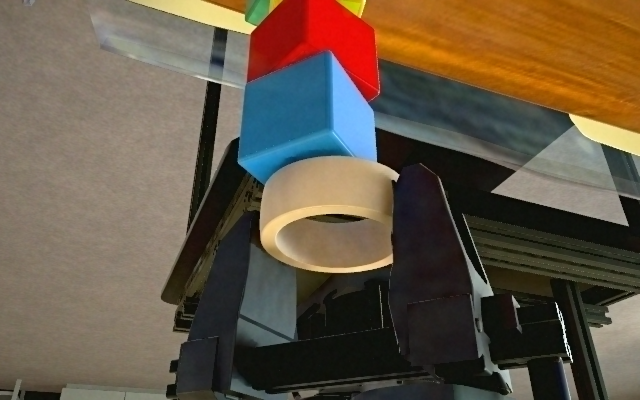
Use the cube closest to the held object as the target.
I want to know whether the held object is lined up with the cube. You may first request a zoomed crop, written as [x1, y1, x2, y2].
[180, 30, 470, 320]
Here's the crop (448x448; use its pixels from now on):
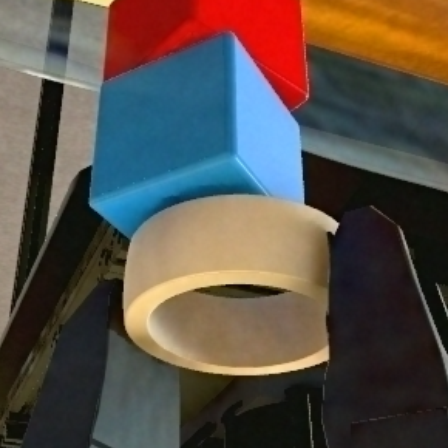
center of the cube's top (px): (201, 227)
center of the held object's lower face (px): (241, 256)
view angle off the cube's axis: 56.6°
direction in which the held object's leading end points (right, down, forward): [0.01, -0.86, 0.51]
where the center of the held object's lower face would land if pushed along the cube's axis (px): (241, 244)
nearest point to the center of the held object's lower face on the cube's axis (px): (201, 239)
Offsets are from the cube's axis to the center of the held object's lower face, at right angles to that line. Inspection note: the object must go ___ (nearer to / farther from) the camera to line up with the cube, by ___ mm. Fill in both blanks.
Nearer to, 6 mm
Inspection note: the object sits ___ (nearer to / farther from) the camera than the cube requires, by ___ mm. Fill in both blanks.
Farther from, 6 mm
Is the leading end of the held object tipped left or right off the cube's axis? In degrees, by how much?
right, 0.8°
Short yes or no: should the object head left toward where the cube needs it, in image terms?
Yes
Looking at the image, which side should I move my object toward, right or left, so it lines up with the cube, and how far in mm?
Left, 7 mm
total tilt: 0.9°
